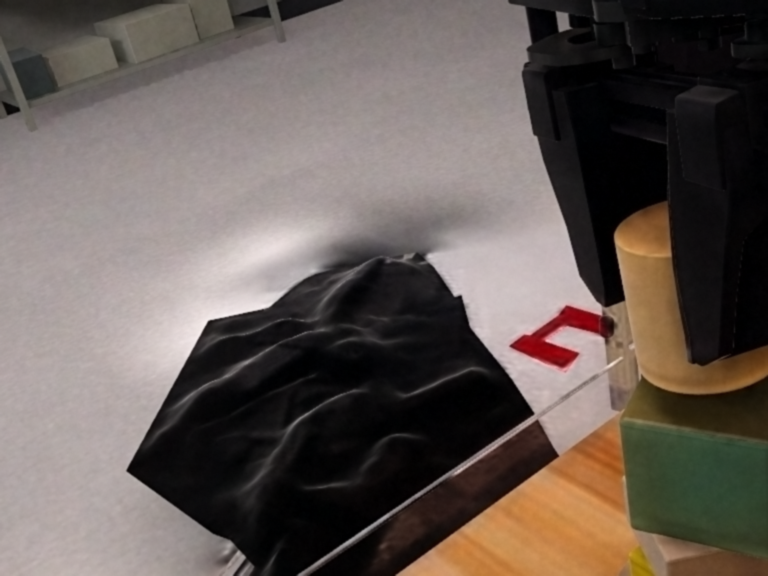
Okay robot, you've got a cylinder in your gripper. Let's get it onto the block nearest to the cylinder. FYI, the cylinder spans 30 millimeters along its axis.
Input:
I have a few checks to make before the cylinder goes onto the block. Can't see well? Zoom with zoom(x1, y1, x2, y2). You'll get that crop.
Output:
zoom(478, 210, 768, 500)
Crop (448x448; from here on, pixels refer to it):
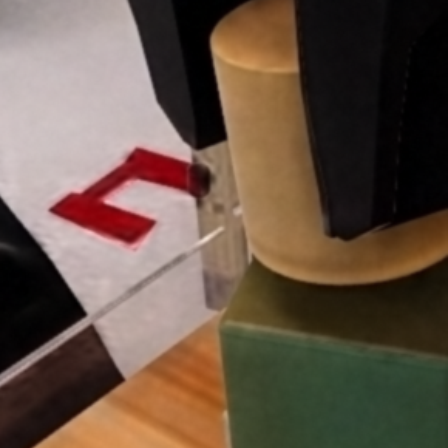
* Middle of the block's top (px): (355, 282)
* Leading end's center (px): (355, 228)
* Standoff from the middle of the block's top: 9 mm
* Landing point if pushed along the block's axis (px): (358, 281)
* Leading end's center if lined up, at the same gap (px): (352, 229)
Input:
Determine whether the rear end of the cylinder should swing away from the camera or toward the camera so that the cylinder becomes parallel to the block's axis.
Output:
Toward
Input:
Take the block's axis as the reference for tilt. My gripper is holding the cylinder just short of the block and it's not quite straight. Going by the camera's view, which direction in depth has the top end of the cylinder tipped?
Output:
Away from the camera
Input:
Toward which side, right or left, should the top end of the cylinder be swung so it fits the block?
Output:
right
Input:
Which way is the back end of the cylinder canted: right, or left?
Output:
It's canted left.
